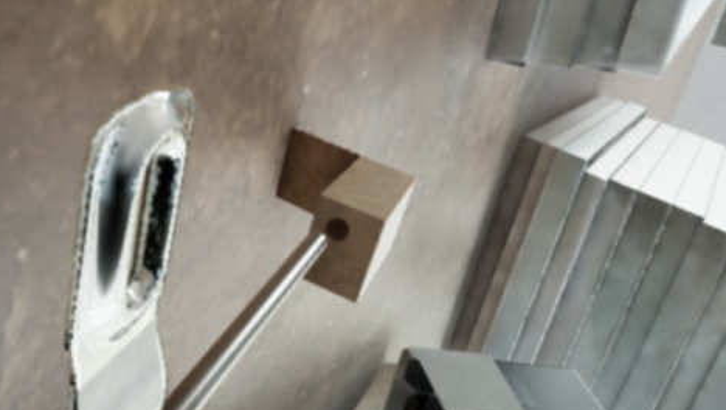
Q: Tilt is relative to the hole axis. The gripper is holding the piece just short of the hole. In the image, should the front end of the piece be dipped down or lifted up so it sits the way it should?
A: down
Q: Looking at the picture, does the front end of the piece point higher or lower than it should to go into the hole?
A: higher
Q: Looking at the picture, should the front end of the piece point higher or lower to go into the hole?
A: lower
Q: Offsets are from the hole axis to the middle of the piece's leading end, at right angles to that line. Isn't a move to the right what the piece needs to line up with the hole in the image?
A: Yes
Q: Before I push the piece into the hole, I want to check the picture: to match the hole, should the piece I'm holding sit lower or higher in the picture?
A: lower
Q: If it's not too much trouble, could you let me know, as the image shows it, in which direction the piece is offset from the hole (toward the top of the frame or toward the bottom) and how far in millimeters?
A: Toward the top of the frame, 1.6 mm
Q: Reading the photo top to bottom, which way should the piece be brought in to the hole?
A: Toward the bottom
